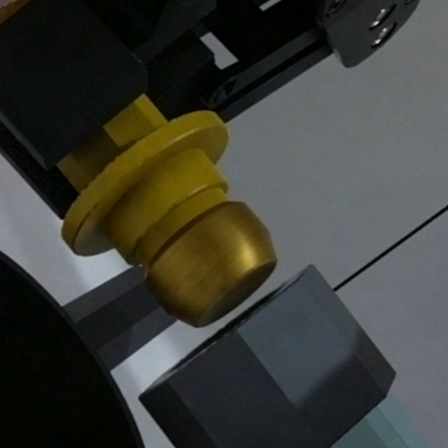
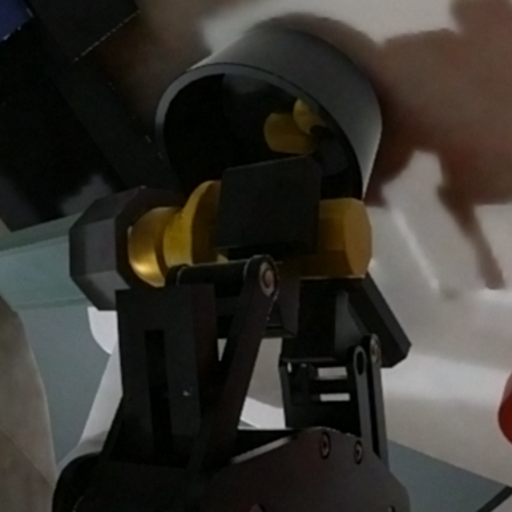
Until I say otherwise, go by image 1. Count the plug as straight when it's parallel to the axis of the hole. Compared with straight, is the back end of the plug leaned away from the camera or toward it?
Away from the camera

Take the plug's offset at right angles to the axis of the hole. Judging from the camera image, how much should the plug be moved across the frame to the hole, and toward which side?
4.3 mm toward the left

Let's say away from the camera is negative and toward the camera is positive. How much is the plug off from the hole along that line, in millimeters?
+6.0 mm

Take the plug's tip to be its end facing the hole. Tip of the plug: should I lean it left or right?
Left.

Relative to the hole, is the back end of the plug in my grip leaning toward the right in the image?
No
